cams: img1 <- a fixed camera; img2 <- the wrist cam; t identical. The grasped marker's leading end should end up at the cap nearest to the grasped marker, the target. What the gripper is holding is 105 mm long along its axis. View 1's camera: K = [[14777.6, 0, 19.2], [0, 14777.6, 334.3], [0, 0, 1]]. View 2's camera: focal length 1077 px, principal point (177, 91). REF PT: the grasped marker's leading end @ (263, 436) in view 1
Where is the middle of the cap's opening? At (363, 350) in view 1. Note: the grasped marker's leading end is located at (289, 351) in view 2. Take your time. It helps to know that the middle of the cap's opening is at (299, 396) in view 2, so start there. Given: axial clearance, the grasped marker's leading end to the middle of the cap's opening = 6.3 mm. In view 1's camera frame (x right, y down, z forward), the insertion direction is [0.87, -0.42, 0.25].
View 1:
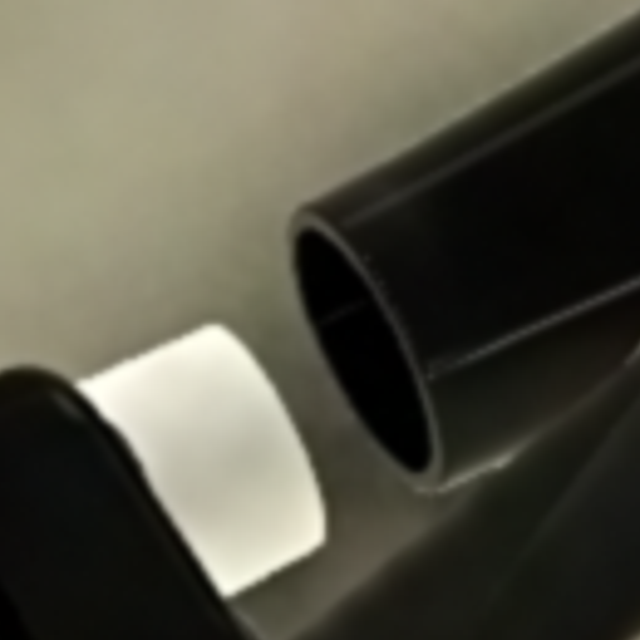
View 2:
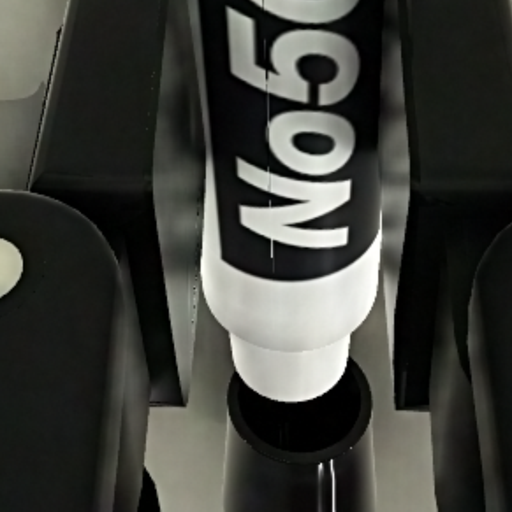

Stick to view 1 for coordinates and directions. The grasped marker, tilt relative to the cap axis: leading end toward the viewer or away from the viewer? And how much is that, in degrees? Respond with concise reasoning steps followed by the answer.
If it were straight, the grasped marker would be seen about 75° from end-on
It's seen about 75° from end-on
Its tail end leans 75 - 75 = 0°
So: 0°
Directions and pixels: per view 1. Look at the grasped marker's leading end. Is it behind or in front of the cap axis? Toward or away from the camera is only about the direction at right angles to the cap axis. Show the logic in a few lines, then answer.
View 1: leading end at (263, 436), cap at (363, 350)
View 2: leading end at (289, 351), cap at (299, 396)
Let g be the gap along the axis, d the offset away from view 1's camera, and s the offset downward in view 1
s ≈ 1.6 mm
In view 1 it looks 6.2 mm out along the axis: 0.96 g + 0.27 d = 6.2
In view 2 it looks 4.5 mm out along the axis: 0.52 g + 0.74 d + 0.42 s = 4.5
Solving: g = 6.2 mm, d = 0.8 mm
So: behind
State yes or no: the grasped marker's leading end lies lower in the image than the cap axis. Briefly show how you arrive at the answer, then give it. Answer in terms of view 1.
Leading end at (263, 436), cap at (363, 350)
Gap along the axis ≈ 6.3 mm
Pushed straight in, it lands at (374, 382)
Its miss has a component of 33.0 px toward the bottom of the picture
Scale that way ≈ 20.47 px/mm
Offset = 33.0 / 20.47 = 1.6 mm
So: yes
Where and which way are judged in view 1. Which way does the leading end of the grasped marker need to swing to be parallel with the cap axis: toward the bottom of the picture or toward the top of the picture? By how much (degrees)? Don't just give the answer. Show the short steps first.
Leading end at (263, 436)
10 mm back along its center line: (85, 524)
If it were straight, that would be at (85, 524)
The difference has a component of 0.4 px toward the bottom of the picture
At about 20.58 px/mm, that's 0.4 / 20.58 = 0.0 mm
Its tail end leans asin(0.0 / 10) = 0° that way
So: 0°
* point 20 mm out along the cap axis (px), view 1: (7, 525)
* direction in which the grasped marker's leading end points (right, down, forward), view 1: [0.87, -0.43, 0.25]
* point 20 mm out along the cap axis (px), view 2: (299, 283)
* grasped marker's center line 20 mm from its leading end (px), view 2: (288, 229)
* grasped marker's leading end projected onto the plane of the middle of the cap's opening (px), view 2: (290, 383)
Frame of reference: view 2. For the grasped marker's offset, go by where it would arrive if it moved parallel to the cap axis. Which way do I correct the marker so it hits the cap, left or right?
right
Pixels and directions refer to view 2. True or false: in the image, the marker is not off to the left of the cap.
False
